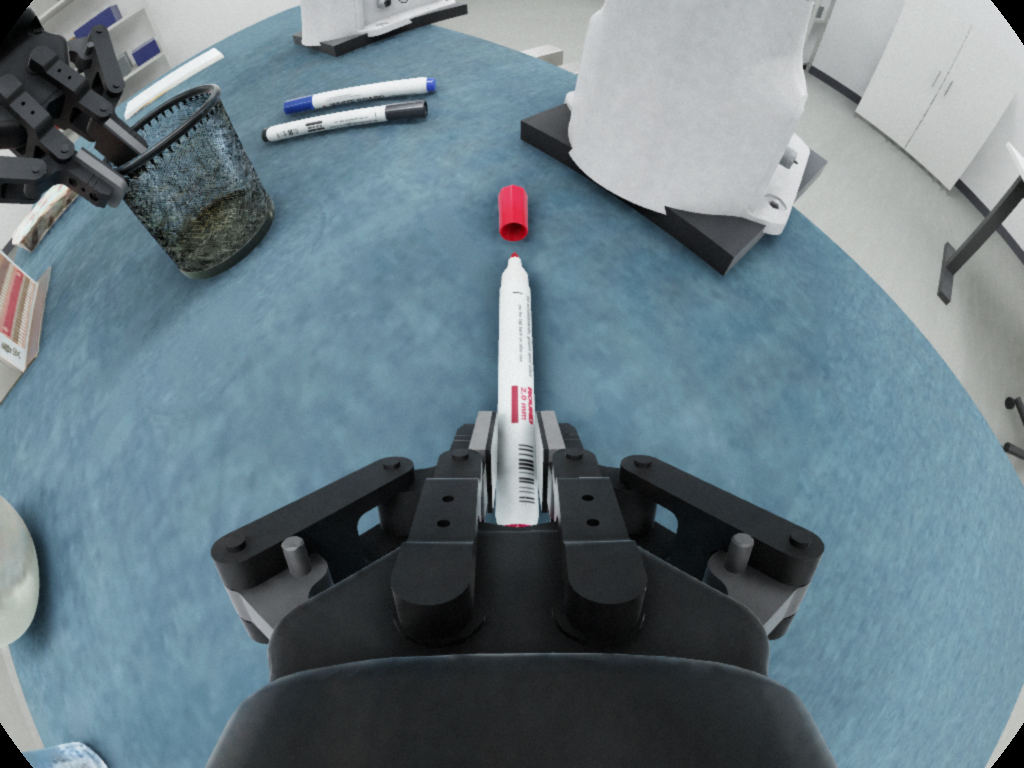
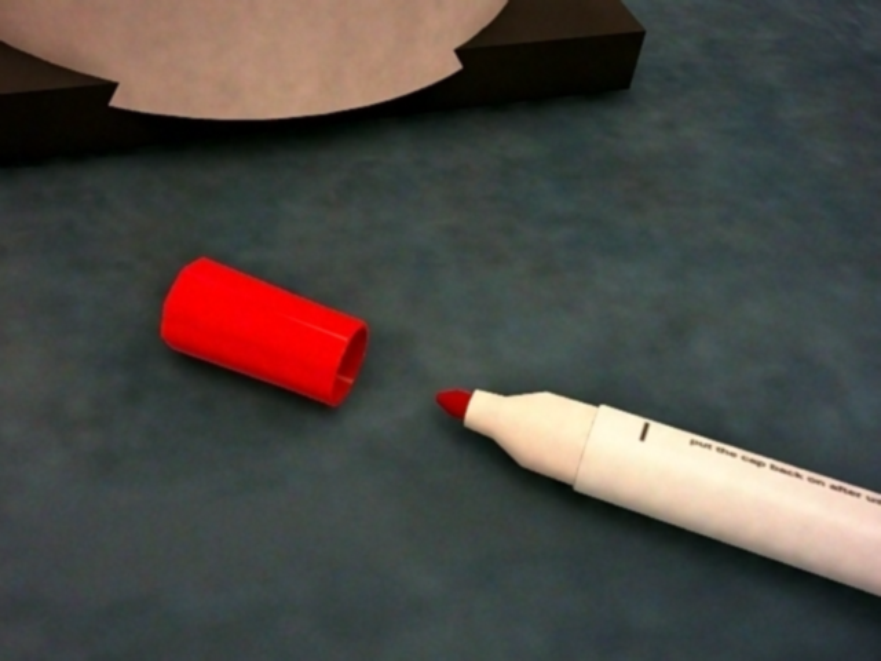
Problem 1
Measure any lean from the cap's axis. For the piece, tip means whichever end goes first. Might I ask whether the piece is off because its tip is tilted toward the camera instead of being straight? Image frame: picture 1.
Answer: No

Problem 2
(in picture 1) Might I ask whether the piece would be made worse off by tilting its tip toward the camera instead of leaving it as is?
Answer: No

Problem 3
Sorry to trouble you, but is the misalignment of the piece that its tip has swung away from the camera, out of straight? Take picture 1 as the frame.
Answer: Yes
